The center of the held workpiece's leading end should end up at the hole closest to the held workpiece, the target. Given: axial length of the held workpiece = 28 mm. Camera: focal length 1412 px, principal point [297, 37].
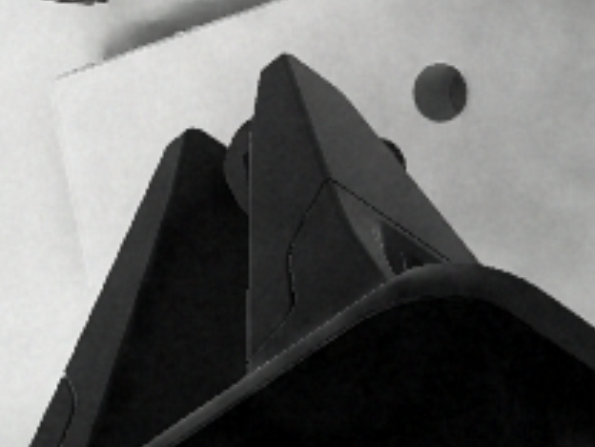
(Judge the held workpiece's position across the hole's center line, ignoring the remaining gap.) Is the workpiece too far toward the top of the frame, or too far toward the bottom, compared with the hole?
Too far toward the bottom

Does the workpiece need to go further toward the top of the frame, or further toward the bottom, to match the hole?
Further toward the top

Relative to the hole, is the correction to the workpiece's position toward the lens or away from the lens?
Away from the lens

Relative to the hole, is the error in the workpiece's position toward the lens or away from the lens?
Toward the lens
